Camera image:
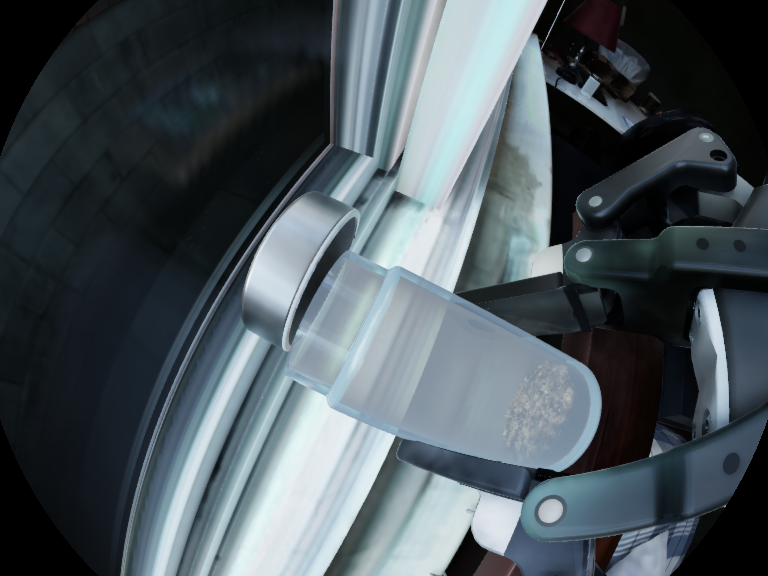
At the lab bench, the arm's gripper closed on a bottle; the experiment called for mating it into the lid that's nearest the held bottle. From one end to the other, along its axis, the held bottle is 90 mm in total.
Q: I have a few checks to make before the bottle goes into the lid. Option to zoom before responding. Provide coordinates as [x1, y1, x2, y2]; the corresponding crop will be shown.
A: [190, 90, 600, 500]
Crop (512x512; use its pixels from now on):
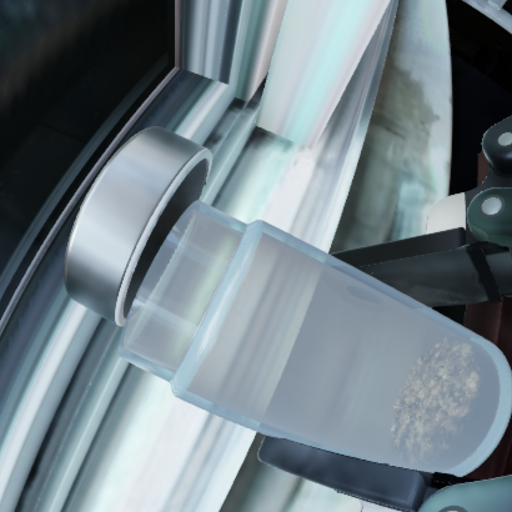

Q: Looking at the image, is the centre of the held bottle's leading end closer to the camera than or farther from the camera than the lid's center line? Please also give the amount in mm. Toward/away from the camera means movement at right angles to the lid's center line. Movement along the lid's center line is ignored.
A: 1 mm closer

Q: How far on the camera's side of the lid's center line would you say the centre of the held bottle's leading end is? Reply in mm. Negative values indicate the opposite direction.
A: +1

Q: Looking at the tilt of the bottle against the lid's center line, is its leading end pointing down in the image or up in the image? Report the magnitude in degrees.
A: 0.4° down

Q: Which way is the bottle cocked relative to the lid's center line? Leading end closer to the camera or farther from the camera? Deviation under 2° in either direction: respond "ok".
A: ok

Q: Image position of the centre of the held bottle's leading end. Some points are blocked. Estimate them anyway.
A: [160, 279]

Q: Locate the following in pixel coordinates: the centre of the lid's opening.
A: [167, 239]

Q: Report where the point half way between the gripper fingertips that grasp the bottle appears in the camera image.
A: [313, 362]

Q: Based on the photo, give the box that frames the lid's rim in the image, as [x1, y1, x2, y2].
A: [122, 158, 208, 320]

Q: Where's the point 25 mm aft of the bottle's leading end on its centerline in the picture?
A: [262, 328]

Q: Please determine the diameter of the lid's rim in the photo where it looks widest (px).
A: 179

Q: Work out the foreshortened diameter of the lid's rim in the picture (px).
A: 30

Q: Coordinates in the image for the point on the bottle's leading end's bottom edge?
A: [124, 355]

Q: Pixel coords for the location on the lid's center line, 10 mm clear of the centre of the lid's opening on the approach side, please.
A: [206, 259]

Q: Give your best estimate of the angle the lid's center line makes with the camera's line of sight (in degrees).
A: 80.7

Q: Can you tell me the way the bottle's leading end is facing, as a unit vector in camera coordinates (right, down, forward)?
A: [-0.90, -0.44, -0.03]

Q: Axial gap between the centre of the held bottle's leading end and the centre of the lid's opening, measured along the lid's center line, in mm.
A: 3 mm

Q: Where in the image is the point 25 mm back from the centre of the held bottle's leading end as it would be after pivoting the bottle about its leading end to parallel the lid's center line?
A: [261, 329]

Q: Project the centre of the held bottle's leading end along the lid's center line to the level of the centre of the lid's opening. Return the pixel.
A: [149, 273]

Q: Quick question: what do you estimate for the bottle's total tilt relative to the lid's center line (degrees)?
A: 0.9
